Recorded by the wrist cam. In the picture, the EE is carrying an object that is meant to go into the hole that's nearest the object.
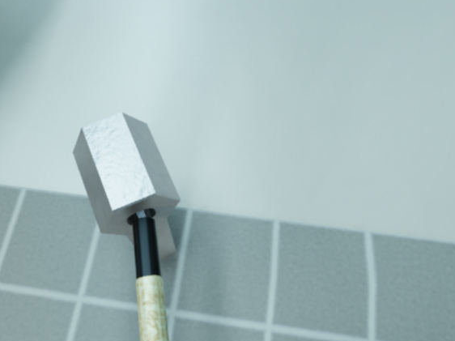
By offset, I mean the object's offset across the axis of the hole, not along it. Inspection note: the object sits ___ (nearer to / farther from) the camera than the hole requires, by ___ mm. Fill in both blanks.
Nearer to, 3 mm

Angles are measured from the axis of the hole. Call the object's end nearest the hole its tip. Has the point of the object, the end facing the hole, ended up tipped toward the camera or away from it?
Away from it

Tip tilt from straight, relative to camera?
7° away from the camera.

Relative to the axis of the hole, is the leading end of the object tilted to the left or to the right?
right
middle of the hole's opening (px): [141, 216]
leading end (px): [144, 221]
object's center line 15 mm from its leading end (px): [148, 267]
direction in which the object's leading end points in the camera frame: [-0.15, -0.84, 0.52]
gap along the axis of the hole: 3 mm
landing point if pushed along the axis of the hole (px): [140, 213]
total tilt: 16°
